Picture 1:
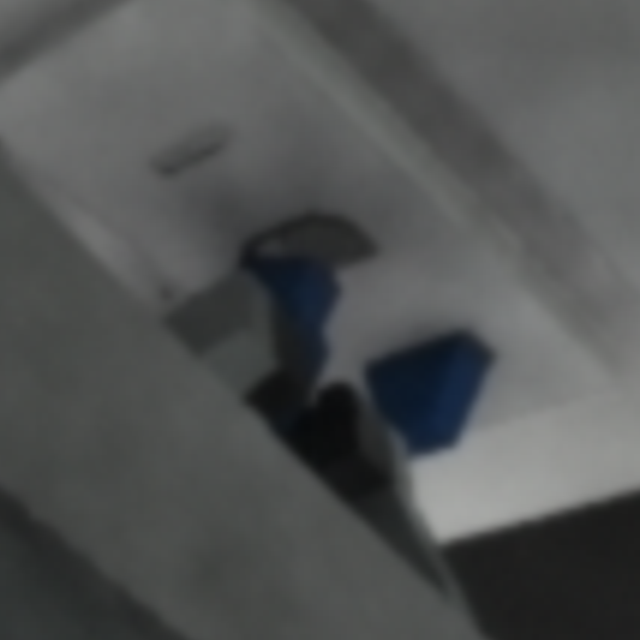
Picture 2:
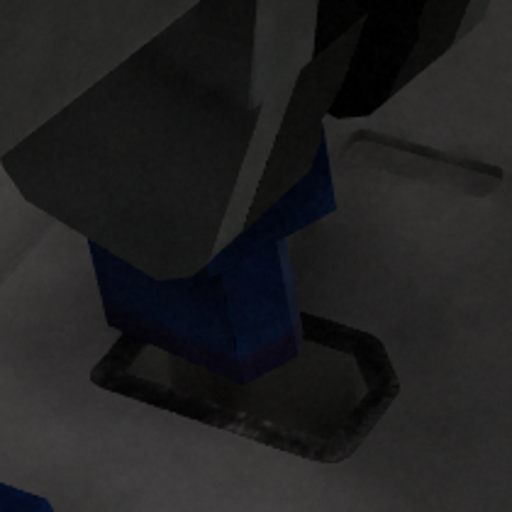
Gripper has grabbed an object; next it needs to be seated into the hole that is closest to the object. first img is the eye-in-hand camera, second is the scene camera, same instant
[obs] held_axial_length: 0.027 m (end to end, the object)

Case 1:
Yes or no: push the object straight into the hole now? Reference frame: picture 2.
No. Tilt the object's tail end 4 deg right and 14 deg toward the camera, pivoting on its leading end. Shift the object 2.9 mm right and 1.6 mm toward the camera. Then guide it straight in.
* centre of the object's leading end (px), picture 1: x=286, y=271
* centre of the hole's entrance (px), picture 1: x=302, y=251
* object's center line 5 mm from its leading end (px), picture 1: x=275, y=294
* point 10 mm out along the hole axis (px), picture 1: x=295, y=299
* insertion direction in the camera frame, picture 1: [0.08, -0.77, 0.64]
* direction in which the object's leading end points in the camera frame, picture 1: [0.33, -0.73, 0.60]
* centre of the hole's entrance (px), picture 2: x=254, y=367
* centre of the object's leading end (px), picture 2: x=213, y=334
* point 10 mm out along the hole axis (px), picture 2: x=244, y=271
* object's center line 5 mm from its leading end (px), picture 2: x=201, y=278
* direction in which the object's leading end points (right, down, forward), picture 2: [0.24, 0.82, 0.53]
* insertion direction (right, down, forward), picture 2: [0.17, 0.68, 0.72]
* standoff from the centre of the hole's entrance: 2.6 mm
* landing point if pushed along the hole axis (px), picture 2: x=216, y=358
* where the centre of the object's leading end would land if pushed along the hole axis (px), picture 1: x=288, y=259

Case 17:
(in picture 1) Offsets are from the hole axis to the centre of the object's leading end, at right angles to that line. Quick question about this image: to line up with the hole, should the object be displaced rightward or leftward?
It should be displaced rightward.

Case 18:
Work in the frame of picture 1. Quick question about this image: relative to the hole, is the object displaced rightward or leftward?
It's displaced leftward.
